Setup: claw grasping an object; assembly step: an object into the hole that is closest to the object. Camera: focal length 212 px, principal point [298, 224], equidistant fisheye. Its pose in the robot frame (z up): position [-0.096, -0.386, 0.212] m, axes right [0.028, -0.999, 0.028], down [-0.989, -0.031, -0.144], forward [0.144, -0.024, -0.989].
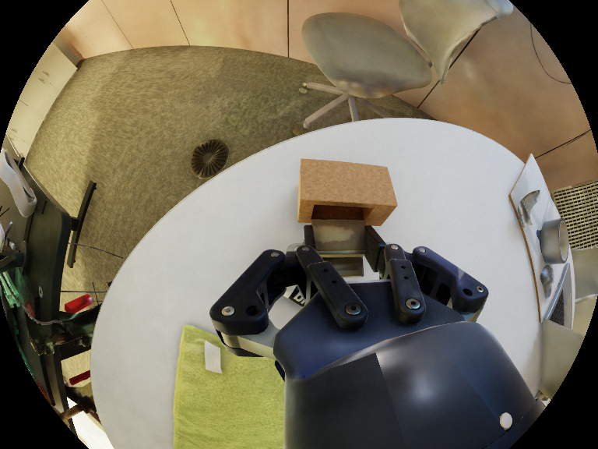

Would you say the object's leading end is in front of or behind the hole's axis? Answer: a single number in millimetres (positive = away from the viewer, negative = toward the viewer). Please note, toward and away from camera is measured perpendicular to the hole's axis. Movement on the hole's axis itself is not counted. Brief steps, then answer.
Leading end at [336, 223], hole at [341, 213]
Gap along the axis ≈ 3.5 mm
Pushed straight in, it lands at [336, 220]
Its miss has a component of 5.7 px away from the viewer
Scale that way ≈ 0.61 px/mm
Offset = 5.7 / 0.61 = 9.3 mm
Answer: 9.3
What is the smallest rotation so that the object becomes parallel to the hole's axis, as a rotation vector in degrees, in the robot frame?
[0, 5, -1]
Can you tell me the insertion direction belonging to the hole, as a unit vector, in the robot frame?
[0.95, 0.00, -0.33]
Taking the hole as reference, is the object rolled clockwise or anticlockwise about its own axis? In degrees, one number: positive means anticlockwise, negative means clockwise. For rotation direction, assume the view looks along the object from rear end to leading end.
1
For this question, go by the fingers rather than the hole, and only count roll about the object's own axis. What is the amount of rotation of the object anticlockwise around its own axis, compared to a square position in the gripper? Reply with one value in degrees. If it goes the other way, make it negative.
-1
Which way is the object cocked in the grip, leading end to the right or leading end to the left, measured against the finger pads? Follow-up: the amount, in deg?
0 degrees
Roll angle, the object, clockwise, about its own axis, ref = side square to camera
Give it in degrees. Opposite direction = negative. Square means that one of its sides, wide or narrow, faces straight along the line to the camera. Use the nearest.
13
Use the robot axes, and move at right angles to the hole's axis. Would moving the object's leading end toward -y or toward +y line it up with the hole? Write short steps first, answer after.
Move to the right ≈ 4.3 mm, along [0.08, -0.97, 0.23]
Move away from the viewer ≈ -9.4 mm, along [-0.32, -0.24, -0.92]
y: 4.3 × -0.97 + -9.4 × -0.24 = -1.9 mm
Answer: -y
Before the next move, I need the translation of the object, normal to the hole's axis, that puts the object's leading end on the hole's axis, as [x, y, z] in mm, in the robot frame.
[3.3, -1.9, 9.6]
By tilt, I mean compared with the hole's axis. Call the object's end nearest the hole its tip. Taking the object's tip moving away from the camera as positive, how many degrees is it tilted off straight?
-5°
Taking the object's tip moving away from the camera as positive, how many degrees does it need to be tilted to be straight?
5°
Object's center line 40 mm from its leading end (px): [339, 273]
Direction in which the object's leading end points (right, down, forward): [0.00, -0.92, 0.38]
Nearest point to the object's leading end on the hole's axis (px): [341, 217]
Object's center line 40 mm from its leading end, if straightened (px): [339, 272]
